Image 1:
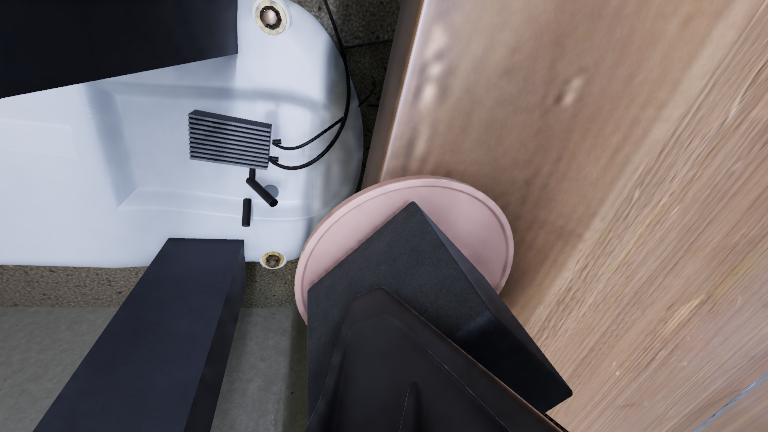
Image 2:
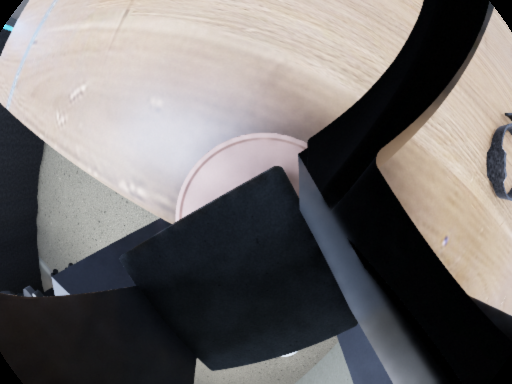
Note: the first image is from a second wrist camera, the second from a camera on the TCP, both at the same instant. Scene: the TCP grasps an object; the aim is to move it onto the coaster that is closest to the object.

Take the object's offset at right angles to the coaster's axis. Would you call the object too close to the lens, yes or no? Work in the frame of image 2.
No
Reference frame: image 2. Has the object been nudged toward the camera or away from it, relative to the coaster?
Away from it
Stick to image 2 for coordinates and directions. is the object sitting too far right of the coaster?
no
